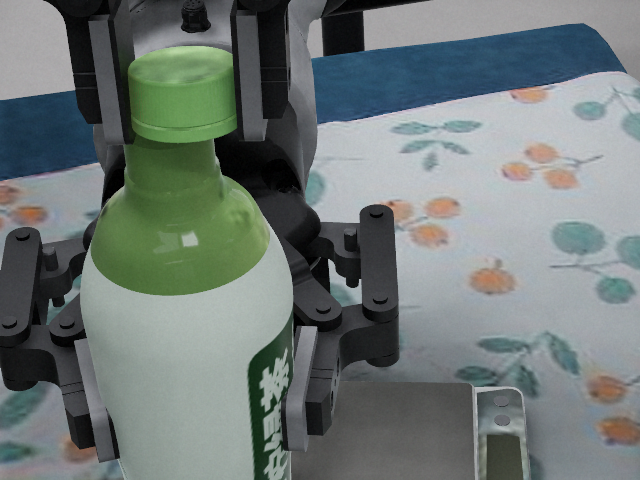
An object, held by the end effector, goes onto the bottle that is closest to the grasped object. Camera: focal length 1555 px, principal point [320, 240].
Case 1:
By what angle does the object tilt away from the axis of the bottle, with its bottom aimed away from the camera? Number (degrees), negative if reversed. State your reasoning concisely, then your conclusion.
If it were straight, the object would be seen about 58° from end-on
It's seen about 68° from end-on
Its upper end leans 68 - 58 = 10° farther from the camera, so its bottom points closer to the camera
Final answer: -10
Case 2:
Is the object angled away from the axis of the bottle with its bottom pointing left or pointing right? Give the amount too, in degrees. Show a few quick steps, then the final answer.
Bottom at [187, 121]
10 mm back along its center line: [185, 87]
If it were straight, that would be at [184, 90]
The difference has a component of 1.2 px right
At about 3.74 px/mm, that's 1.2 / 3.74 = 0.3 mm
Its upper end leans asin(0.3 / 10) = 2° that way, so its bottom points left
Final answer: left, 2°
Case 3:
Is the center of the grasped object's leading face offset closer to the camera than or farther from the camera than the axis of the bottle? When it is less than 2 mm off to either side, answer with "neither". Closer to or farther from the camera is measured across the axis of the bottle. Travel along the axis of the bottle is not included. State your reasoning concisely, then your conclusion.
Bottom at [187, 121], bottle at [166, 124]
Gap along the axis ≈ 4.5 mm
Pushed straight on, it lands at [189, 135]
Its miss has a component of 13.8 px closer to the camera
Scale that way ≈ 1.95 px/mm
Offset = 13.8 / 1.95 = 7.1 mm
Final answer: closer
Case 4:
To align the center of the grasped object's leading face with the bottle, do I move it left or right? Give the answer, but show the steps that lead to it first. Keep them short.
Bottom at [187, 121], bottle at [166, 124]
Gap along the axis ≈ 4.5 mm
Pushed straight on, it lands at [189, 135]
Its miss has a component of 21.4 px right
Scale that way ≈ 3.65 px/mm
Offset = 21.4 / 3.65 = 5.9 mm
Final answer: left
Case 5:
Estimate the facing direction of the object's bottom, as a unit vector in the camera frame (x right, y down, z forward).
[0.04, 0.89, 0.44]
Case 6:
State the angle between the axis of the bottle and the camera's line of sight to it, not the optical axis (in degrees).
58°
